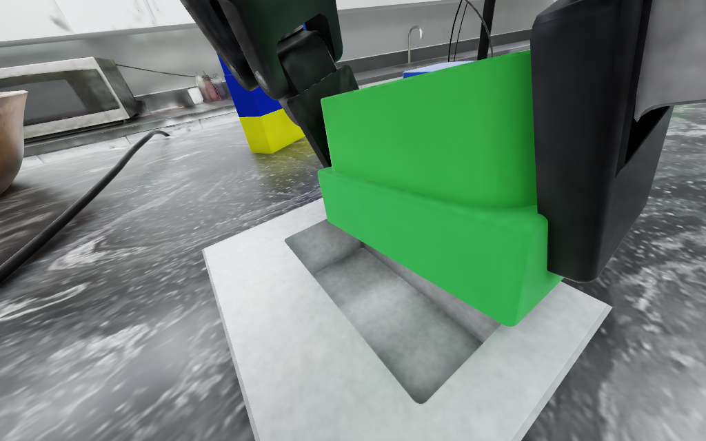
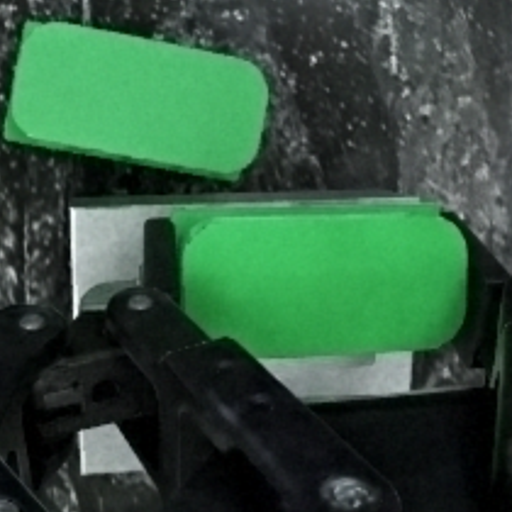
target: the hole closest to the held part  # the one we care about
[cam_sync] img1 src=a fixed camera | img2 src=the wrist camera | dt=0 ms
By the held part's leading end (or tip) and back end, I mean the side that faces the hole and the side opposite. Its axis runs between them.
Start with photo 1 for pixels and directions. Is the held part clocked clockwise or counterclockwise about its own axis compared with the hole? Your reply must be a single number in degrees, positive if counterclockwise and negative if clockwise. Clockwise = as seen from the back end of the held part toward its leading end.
0

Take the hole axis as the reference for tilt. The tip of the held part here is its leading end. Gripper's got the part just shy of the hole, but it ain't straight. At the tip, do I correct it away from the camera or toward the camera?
Away

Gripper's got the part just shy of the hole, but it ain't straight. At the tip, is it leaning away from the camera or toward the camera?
Toward

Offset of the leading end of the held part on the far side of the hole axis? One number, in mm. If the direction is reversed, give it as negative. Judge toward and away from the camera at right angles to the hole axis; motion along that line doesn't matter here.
5.5

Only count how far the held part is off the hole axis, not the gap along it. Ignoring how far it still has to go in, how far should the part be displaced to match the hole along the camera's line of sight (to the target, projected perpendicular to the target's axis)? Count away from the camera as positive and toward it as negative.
-5.5 mm

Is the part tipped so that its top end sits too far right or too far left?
left

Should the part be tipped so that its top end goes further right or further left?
right
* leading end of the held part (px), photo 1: (425, 233)
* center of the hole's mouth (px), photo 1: (375, 264)
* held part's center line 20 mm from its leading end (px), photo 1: (423, 163)
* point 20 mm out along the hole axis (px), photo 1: (369, 207)
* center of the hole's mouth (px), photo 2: (266, 317)
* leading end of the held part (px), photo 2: (297, 268)
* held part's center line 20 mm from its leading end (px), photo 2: (312, 277)
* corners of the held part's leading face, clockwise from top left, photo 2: (170, 208), (414, 203), (414, 322), (172, 332)
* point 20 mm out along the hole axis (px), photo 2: (289, 338)
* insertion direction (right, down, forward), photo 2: [-0.13, -0.08, 0.99]
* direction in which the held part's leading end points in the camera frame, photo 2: [0.02, 0.00, 1.00]
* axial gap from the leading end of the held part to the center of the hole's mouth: 7.3 mm
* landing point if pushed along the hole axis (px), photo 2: (288, 262)
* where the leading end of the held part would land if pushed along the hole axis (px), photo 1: (424, 252)

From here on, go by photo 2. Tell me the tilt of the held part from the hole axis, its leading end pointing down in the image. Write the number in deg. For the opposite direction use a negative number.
5

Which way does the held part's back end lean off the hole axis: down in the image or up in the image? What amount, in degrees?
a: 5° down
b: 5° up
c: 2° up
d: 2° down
b
